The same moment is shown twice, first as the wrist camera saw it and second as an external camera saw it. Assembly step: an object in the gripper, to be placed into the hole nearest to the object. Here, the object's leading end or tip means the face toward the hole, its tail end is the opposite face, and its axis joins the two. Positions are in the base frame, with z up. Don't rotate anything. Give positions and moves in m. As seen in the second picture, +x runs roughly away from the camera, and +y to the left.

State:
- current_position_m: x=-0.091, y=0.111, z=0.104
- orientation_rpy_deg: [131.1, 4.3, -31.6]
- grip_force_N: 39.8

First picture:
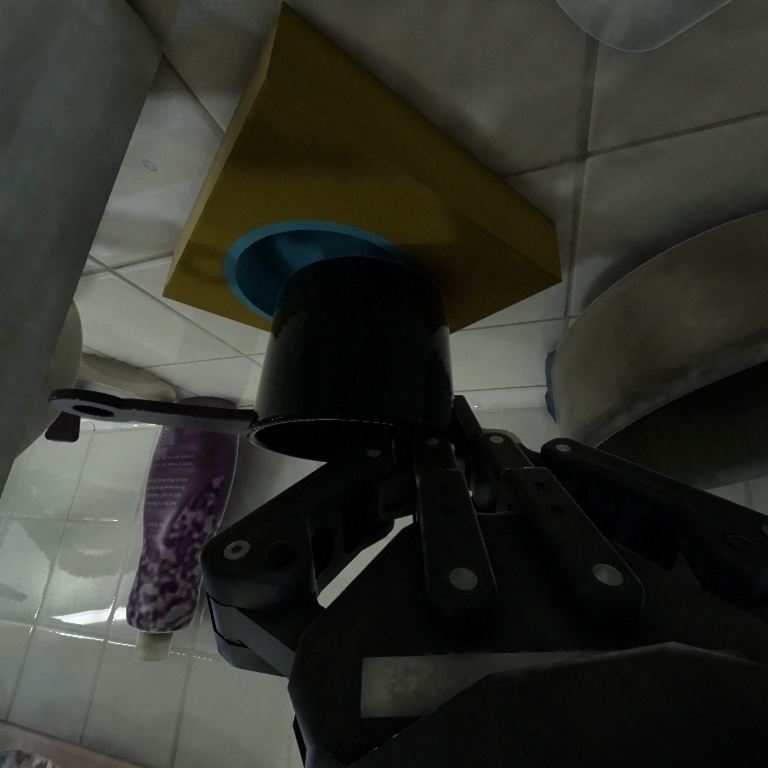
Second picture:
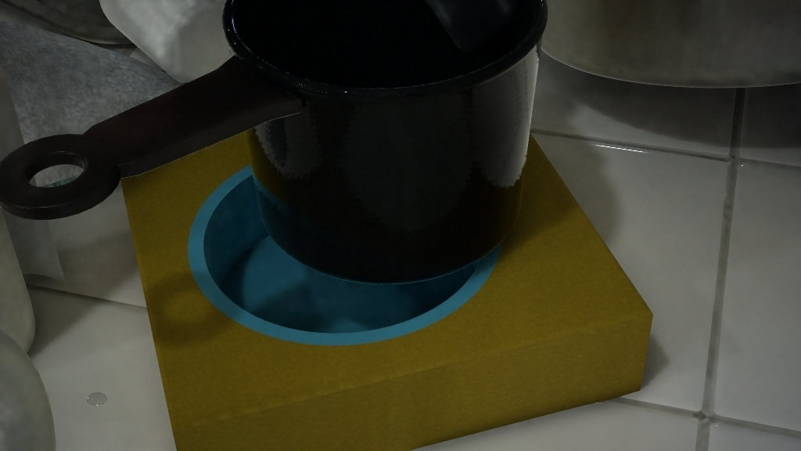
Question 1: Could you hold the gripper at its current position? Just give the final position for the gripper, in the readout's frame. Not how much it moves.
x=-0.091, y=0.111, z=0.104
